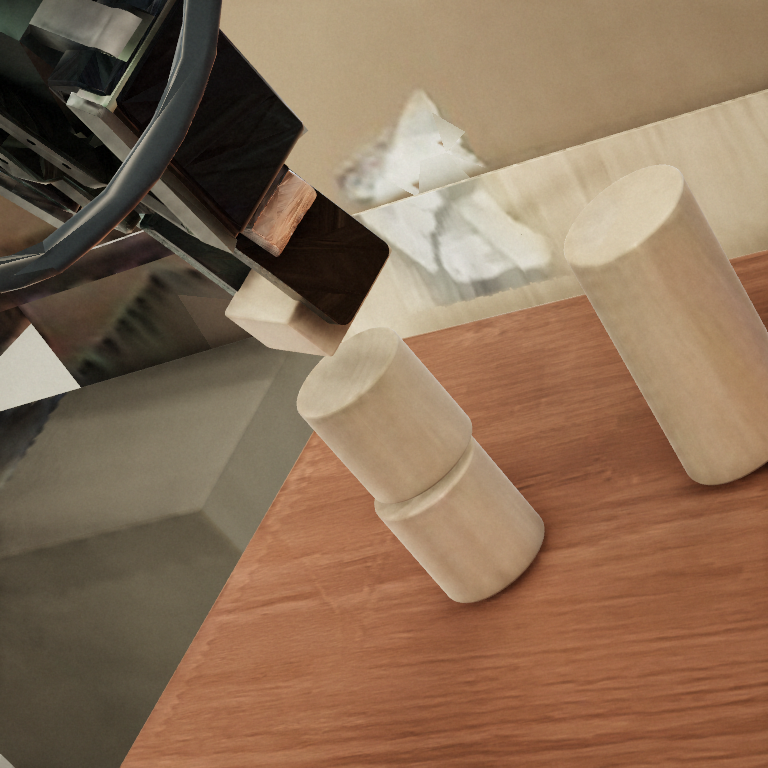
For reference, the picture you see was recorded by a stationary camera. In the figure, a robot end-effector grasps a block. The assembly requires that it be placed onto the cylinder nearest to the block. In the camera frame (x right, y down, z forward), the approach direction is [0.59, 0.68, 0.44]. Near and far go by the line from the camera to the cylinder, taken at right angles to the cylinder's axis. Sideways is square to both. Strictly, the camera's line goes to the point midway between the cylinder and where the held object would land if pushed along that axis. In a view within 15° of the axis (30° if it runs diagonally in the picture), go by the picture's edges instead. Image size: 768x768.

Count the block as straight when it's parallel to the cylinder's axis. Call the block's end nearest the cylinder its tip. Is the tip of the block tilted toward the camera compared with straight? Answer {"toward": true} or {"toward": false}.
{"toward": false}
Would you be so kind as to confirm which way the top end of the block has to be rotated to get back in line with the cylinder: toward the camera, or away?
Away
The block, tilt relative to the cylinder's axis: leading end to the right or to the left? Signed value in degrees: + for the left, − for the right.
-11.1
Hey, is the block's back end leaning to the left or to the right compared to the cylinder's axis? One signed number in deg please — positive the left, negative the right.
11.1
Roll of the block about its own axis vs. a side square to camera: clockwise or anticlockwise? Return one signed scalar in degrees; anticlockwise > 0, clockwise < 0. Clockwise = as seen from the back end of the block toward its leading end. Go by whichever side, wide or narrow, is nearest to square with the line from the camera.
14.9
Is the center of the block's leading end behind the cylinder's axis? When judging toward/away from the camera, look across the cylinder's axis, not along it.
Yes
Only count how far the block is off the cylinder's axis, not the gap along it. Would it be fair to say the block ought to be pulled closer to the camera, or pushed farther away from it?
pulled
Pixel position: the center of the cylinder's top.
(345, 370)
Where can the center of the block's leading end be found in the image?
(331, 298)
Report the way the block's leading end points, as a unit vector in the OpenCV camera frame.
[0.71, 0.52, 0.48]
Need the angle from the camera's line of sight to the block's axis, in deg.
63.0°
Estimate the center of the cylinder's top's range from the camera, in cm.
65.6 cm
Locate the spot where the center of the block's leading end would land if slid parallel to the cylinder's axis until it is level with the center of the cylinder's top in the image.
(371, 345)
